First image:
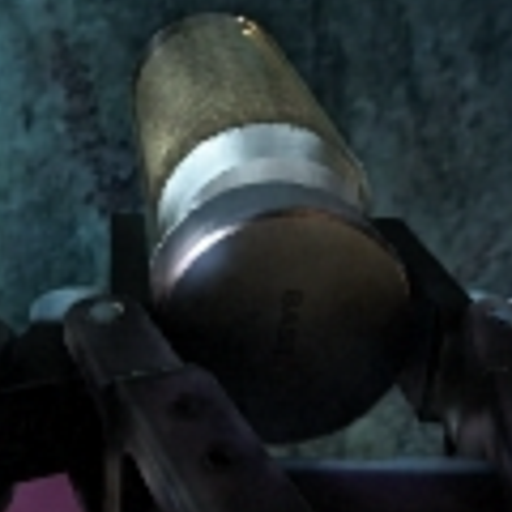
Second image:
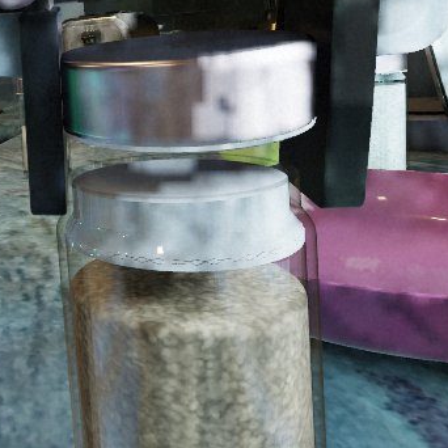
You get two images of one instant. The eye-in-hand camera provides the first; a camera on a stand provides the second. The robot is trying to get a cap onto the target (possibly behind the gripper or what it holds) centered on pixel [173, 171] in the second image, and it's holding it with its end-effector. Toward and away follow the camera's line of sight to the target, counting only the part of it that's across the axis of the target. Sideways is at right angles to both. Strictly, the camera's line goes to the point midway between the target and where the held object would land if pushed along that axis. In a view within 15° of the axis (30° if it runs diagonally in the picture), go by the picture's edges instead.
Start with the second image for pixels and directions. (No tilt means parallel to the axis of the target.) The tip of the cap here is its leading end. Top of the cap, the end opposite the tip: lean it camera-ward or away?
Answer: Away
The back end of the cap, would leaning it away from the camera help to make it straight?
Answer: Yes
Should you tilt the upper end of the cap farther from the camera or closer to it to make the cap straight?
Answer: farther
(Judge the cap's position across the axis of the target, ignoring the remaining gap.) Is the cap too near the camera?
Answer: No
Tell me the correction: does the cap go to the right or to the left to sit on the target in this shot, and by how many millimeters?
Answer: To the left, 1 millimeter
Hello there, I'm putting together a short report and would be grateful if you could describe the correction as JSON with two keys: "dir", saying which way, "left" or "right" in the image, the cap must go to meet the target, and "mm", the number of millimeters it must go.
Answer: {"dir": "left", "mm": 1}
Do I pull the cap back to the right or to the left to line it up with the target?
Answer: left
